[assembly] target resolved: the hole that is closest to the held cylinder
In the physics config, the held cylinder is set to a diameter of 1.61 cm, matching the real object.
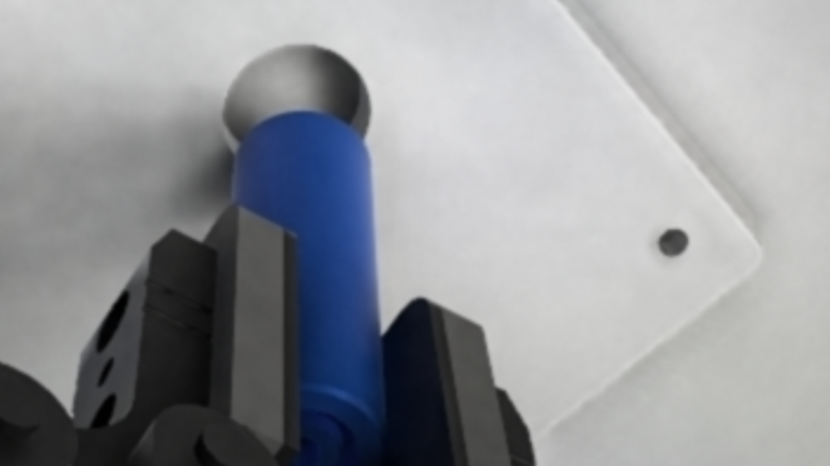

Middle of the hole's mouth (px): (296, 114)
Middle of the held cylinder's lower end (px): (302, 167)
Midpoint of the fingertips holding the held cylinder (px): (307, 370)
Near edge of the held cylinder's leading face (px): (282, 111)
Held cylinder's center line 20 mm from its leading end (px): (302, 269)
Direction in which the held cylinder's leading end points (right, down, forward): [0.01, -0.51, 0.86]
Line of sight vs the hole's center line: 23°
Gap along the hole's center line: 2.4 mm
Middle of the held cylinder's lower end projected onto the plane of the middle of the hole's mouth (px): (299, 159)
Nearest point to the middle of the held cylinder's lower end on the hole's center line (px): (299, 122)
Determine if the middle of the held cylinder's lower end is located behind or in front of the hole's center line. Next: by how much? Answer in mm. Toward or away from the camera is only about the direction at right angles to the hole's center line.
Behind, 5.5 mm
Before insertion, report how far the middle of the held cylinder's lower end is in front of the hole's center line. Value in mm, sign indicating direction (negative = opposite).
-5.5
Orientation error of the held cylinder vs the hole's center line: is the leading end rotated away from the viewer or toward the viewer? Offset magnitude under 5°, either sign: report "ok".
Toward
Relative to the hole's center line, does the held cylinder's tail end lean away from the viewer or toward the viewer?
Away
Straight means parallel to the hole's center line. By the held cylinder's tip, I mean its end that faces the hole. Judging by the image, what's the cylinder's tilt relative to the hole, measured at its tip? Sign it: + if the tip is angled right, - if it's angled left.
10°
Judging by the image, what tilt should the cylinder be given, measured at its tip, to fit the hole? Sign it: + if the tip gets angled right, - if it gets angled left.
-10°
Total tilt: 12°
